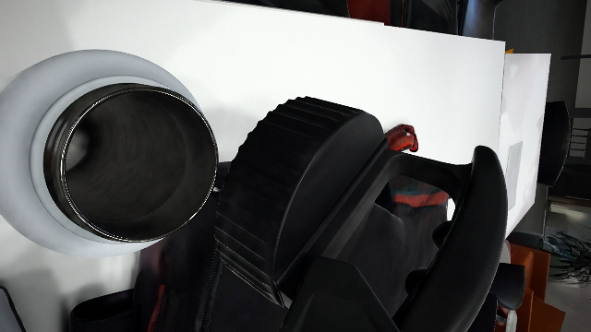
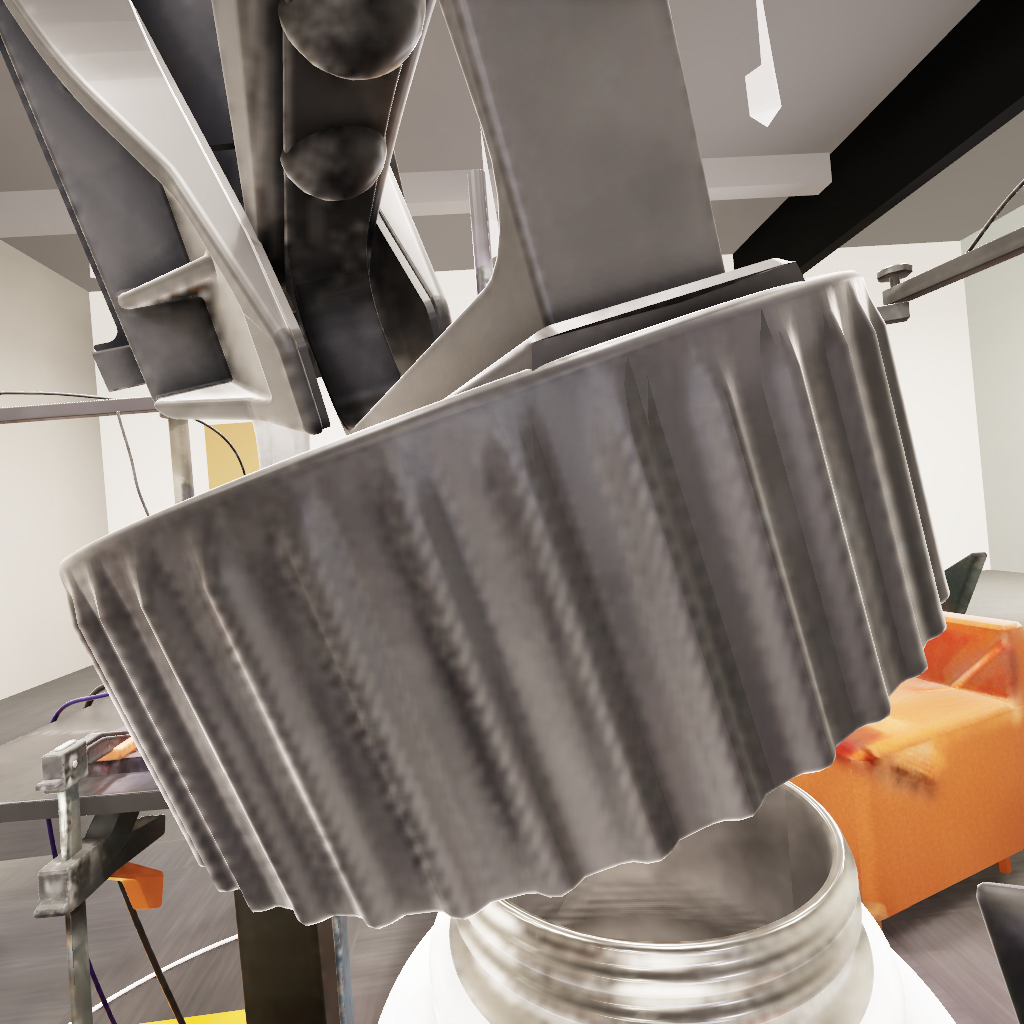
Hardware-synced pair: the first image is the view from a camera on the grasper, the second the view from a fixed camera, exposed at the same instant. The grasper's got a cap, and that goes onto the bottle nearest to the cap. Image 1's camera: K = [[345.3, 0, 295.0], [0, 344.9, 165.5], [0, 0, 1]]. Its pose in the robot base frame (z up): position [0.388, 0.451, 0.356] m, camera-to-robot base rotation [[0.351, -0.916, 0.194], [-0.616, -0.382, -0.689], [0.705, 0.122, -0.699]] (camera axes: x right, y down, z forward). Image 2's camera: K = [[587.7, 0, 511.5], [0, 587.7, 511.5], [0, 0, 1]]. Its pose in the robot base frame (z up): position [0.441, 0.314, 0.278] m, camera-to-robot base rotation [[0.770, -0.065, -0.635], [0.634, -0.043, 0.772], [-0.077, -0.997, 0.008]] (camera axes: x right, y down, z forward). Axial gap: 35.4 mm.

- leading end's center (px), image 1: (285, 188)
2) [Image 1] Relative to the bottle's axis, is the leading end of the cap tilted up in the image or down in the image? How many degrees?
9 degrees up
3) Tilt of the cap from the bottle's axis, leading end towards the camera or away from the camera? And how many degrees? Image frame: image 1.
15 degrees towards
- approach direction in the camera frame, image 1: [-0.70, -0.12, 0.70]
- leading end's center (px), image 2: (547, 636)
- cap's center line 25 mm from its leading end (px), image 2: (461, 405)
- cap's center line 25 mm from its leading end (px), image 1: (344, 215)
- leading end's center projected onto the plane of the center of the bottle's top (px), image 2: (573, 981)
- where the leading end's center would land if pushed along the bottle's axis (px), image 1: (229, 174)
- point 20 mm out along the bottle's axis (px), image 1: (177, 173)
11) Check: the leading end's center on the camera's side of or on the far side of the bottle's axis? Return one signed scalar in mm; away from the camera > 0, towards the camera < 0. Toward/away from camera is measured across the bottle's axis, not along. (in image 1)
34.2
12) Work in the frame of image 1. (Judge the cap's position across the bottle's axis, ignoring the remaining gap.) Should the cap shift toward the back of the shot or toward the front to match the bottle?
Toward the front
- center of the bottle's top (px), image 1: (152, 166)
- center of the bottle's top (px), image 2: (638, 814)
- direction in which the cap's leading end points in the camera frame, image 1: [-0.80, -0.33, 0.50]
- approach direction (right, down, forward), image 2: [0.08, 1.00, -0.01]
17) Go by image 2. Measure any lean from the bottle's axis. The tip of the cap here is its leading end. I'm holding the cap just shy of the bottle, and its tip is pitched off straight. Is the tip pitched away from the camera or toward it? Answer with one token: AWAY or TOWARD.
AWAY
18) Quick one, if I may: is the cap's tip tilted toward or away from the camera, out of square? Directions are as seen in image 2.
Away
